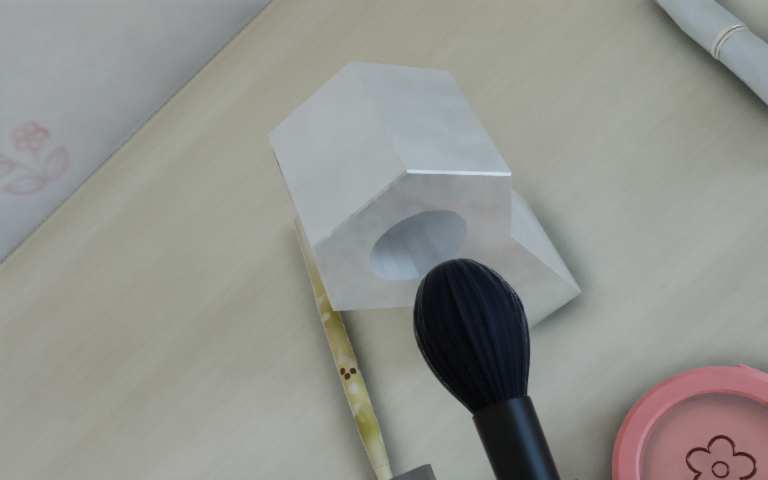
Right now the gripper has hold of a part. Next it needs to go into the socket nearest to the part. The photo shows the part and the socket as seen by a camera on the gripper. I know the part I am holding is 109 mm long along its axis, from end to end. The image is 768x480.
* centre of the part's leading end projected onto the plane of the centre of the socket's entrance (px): [428, 229]
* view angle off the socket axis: 56 degrees
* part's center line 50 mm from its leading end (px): [519, 456]
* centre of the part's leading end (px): [446, 264]

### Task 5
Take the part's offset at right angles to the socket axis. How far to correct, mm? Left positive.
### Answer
4.1 mm

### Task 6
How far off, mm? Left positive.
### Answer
-4.1 mm

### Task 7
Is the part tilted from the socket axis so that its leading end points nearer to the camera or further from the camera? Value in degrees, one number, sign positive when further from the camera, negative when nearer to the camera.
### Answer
-11

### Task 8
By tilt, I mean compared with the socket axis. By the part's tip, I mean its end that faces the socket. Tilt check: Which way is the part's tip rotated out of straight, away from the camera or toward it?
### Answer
The tip is rotated 11° toward the camera.
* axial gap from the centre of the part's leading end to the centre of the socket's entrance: 12.0 mm

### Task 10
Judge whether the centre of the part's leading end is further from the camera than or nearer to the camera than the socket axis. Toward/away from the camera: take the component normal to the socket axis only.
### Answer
nearer

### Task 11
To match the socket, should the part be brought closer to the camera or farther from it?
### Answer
Farther
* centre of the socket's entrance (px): [419, 246]
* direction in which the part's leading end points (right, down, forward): [-0.31, -0.86, 0.40]

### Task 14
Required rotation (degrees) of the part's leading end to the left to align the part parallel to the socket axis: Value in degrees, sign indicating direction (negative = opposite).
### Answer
5
